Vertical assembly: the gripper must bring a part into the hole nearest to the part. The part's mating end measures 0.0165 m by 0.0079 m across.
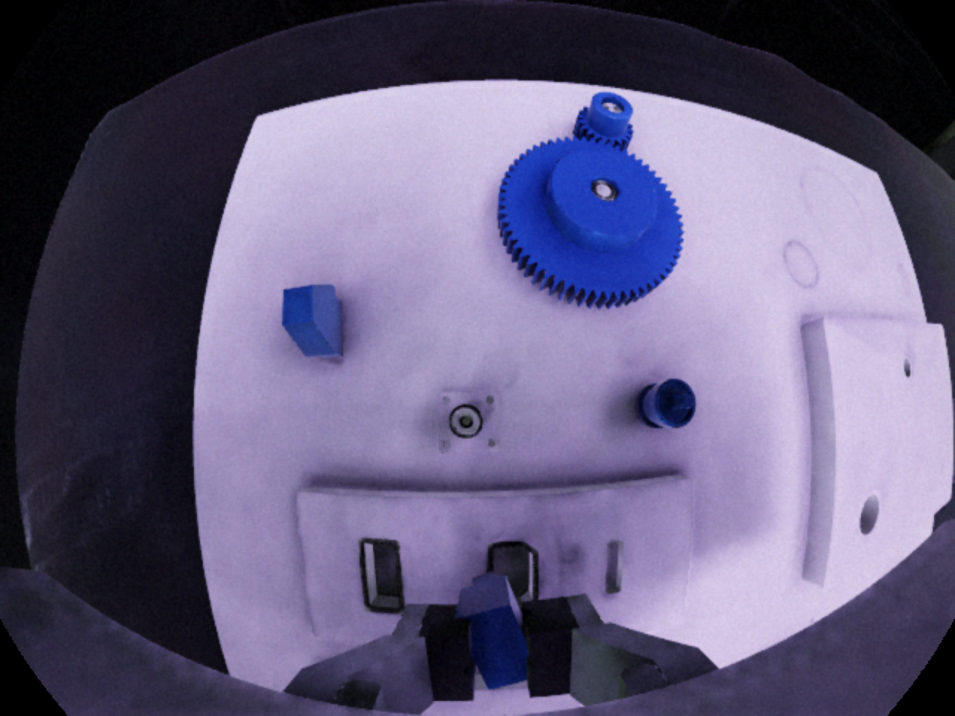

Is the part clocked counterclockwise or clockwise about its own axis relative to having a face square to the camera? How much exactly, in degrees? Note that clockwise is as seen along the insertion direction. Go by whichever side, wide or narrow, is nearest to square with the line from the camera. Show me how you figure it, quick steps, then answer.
Across its leading end, its midline runs from (481, 602) to (509, 593)
Square to the camera, that would run from (480, 598) to (510, 597)
So it's rolled about 17° counterclockwise
=> 17° counterclockwise

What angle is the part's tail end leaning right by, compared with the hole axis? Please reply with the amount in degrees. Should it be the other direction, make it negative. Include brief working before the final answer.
Leading end at (495, 598)
20 mm back along its center line: (497, 635)
If it were straight, that would be at (497, 635)
The difference has a component of 0.6 px left
At about 4.54 px/mm, that's 0.6 / 4.54 = 0.1 mm
Its tail end leans asin(0.1 / 20) = 0° that way
=> 0

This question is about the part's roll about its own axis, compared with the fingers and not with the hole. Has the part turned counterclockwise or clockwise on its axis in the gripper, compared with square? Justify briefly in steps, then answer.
Across its leading end, its midline runs from (481, 602) to (509, 593)
Square in the fingers, that would run from (480, 598) to (510, 597)
So it's rolled about 17° counterclockwise
=> counterclockwise

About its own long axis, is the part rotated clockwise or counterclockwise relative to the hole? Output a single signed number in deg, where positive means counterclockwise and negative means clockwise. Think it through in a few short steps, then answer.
Across its leading end, its midline runs from (481, 602) to (509, 593)
Matched to the hole, that would run from (480, 598) to (510, 597)
So it's rolled about 18° counterclockwise
=> 18

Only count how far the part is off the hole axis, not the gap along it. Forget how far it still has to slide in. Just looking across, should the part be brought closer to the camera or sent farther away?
closer

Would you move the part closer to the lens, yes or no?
Yes

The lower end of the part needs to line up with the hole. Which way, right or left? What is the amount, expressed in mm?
5.3 mm right
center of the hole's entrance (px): (513, 579)
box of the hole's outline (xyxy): [492, 546, 532, 610]
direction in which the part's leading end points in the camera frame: [0.03, 0.17, 0.98]
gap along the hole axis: 2.7 mm
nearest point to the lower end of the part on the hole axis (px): (513, 583)
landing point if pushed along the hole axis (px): (495, 594)
